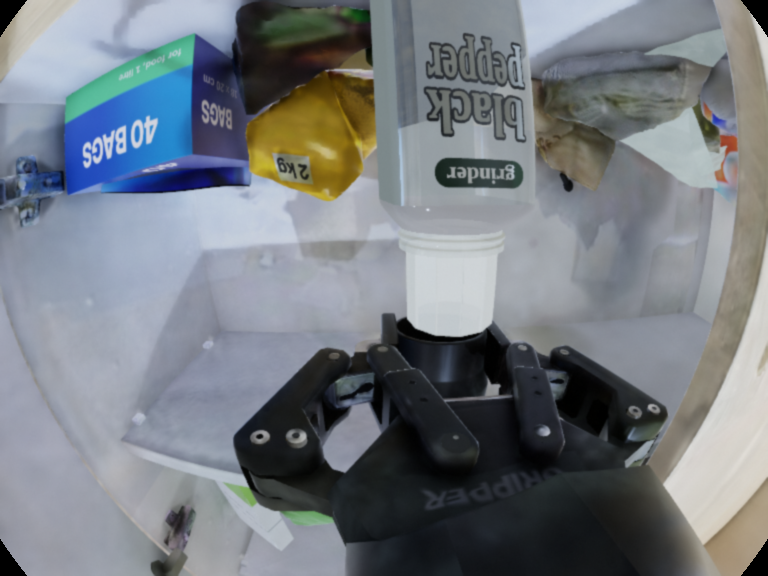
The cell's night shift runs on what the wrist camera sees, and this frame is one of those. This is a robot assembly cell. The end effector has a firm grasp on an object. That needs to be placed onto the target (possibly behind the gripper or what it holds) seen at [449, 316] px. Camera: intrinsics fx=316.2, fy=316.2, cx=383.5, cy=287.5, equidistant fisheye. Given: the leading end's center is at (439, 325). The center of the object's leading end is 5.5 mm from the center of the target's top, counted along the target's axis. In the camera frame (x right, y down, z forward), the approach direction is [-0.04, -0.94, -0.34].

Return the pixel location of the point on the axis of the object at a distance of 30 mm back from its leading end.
(436, 379)
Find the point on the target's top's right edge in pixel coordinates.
(492, 317)
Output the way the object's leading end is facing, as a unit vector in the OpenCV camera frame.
[-0.01, -0.98, -0.21]
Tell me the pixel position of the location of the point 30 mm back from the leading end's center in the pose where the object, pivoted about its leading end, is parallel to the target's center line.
(437, 375)
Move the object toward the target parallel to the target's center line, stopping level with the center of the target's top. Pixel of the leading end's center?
(440, 315)
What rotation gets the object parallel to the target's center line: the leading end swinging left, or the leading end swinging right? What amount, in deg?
0°
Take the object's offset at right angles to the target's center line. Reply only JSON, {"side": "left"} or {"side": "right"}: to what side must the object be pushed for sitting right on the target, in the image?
{"side": "right"}
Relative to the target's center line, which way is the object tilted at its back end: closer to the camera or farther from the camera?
closer
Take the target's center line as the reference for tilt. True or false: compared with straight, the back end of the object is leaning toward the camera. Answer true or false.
true
